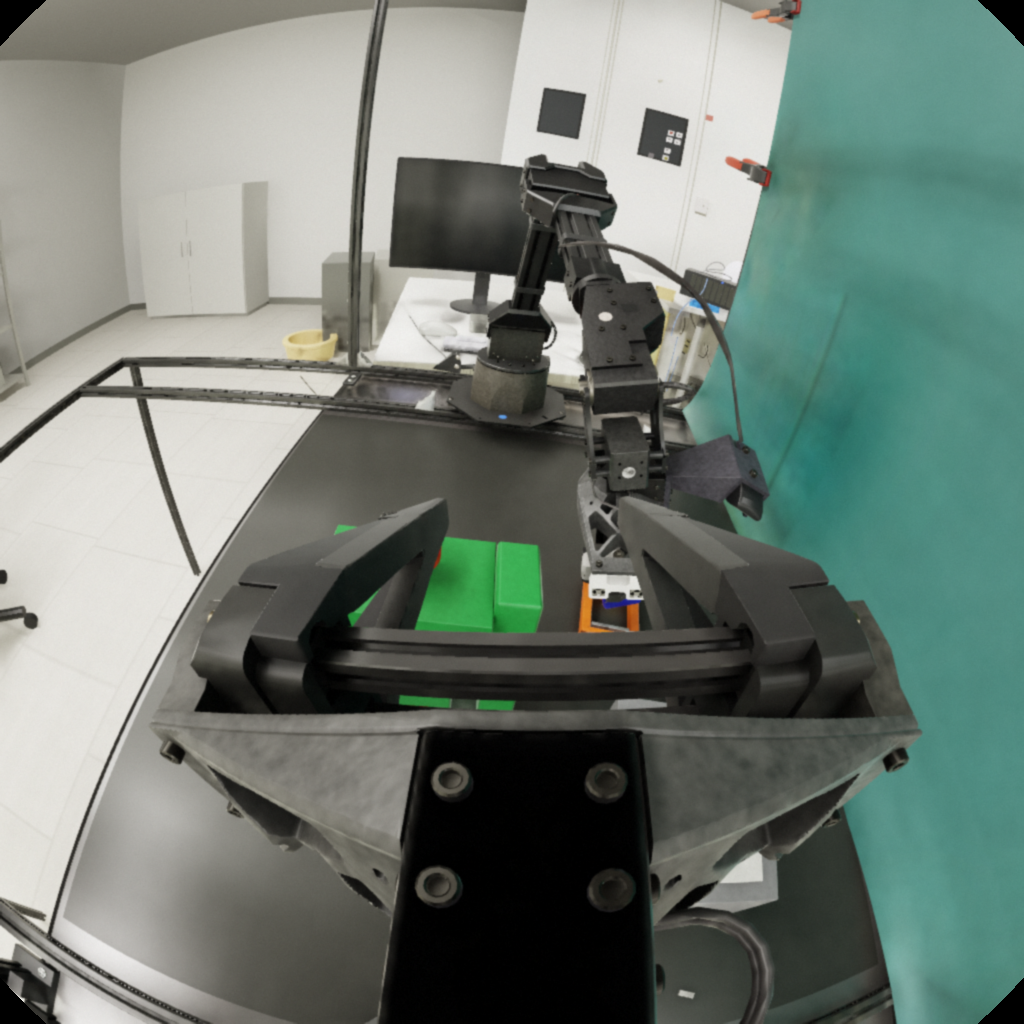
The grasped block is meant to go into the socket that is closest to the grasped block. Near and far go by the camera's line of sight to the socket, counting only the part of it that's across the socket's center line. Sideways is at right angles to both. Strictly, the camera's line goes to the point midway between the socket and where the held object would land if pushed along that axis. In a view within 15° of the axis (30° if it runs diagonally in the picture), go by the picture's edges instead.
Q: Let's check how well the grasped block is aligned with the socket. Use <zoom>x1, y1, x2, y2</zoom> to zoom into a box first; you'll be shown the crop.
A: <zoom>550, 560, 660, 670</zoom>
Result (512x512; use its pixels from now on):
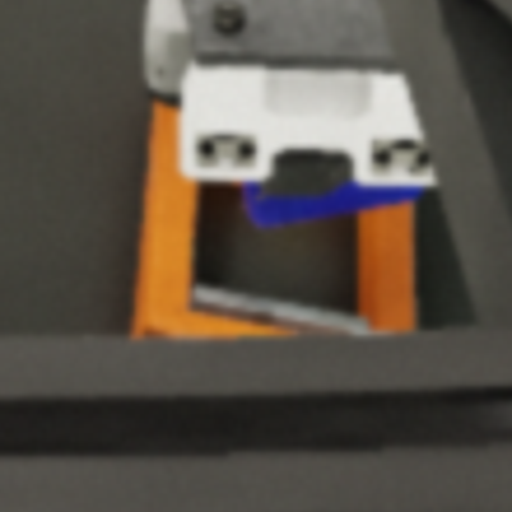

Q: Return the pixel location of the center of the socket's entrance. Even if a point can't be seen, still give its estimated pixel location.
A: (286,238)

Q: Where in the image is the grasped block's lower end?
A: (326,148)

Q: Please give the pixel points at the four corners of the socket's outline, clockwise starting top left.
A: (200,135), (376,171), (377,347), (187,310)

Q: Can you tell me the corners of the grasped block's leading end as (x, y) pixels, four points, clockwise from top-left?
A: (233,95), (394,66), (423,203), (254,233)

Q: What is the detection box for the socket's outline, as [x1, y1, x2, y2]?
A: [187, 135, 377, 347]

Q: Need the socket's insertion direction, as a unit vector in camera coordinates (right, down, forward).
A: [-0.14, 0.78, 0.61]

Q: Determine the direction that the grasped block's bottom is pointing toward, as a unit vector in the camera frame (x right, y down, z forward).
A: [0.24, 0.71, 0.66]

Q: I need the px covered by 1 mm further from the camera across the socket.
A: 3.1

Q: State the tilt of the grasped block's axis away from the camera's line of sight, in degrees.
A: 36 degrees

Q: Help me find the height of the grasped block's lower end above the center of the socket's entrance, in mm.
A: 31.1 mm

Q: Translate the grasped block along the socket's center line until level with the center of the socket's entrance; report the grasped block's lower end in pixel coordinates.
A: (287,237)

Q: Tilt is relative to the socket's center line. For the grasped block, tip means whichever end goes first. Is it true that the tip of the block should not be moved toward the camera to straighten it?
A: No

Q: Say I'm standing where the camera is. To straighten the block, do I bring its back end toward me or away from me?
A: Away

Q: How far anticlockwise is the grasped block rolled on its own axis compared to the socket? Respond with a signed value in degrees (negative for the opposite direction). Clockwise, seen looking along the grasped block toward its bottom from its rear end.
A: +10

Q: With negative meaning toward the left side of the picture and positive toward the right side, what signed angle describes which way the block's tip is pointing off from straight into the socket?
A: +17°

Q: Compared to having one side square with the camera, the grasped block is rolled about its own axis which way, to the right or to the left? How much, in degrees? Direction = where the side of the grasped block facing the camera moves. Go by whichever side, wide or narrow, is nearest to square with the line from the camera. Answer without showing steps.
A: right, 3 degrees
